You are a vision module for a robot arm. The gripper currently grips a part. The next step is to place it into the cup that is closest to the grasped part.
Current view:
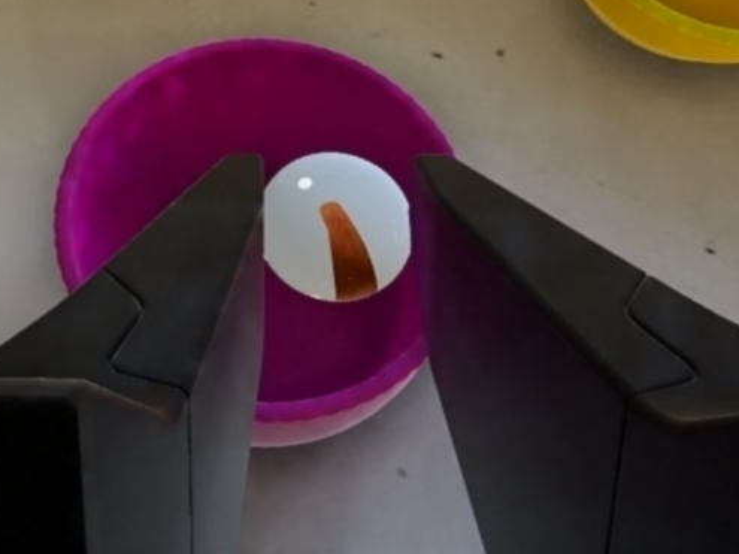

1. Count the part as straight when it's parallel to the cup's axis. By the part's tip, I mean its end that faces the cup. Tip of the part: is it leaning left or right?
Right.

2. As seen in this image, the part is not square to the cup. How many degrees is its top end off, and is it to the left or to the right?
2 degrees, to the left

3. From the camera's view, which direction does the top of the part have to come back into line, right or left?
Right

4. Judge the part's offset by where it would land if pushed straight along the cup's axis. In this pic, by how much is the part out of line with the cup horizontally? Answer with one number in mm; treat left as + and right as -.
-9 mm

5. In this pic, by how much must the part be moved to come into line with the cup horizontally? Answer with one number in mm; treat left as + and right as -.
+9 mm

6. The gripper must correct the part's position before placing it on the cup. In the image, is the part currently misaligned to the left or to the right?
To the right

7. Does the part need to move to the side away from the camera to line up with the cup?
Yes
